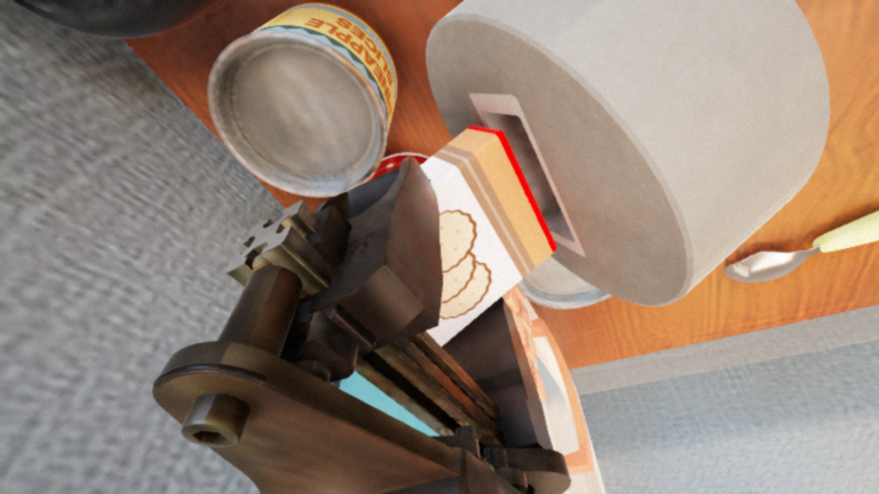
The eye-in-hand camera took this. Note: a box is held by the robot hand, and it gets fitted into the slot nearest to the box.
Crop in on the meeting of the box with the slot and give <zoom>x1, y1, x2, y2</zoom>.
<zoom>390, 60, 600, 270</zoom>
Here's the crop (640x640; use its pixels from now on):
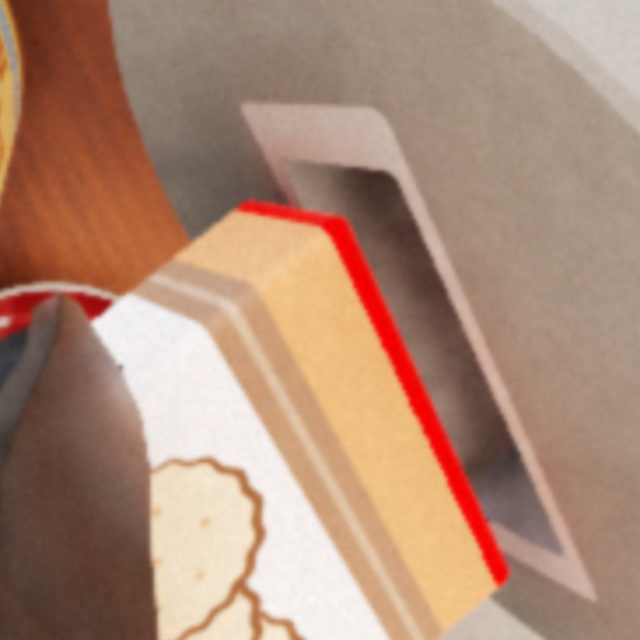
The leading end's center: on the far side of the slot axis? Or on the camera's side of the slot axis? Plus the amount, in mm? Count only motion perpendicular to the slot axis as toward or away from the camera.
Far side, 5.8 mm
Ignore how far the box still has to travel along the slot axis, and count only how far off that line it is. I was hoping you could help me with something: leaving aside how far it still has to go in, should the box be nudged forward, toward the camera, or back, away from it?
forward
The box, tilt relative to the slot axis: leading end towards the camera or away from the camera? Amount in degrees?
Away, 1°
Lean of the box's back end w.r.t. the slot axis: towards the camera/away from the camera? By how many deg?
Towards, 1°
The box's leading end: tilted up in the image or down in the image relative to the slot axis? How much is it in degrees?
Down, 1°
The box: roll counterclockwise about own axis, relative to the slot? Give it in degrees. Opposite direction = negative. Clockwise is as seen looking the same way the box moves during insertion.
1
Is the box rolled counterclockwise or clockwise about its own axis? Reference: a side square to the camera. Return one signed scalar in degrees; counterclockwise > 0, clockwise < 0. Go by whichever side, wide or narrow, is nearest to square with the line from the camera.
-36
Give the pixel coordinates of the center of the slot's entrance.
[430, 370]
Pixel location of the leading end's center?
[390, 394]
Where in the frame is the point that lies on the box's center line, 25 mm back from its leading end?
[206, 544]
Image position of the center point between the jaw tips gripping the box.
[137, 614]
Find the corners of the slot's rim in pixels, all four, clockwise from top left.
[271, 147], [394, 174], [572, 568], [454, 500]
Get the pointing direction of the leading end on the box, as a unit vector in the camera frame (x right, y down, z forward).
[0.77, -0.63, 0.07]
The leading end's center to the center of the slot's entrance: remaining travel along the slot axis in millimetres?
2.8 mm
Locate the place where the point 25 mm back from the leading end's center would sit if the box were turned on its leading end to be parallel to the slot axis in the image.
[209, 548]
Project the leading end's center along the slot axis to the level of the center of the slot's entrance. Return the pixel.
[410, 377]
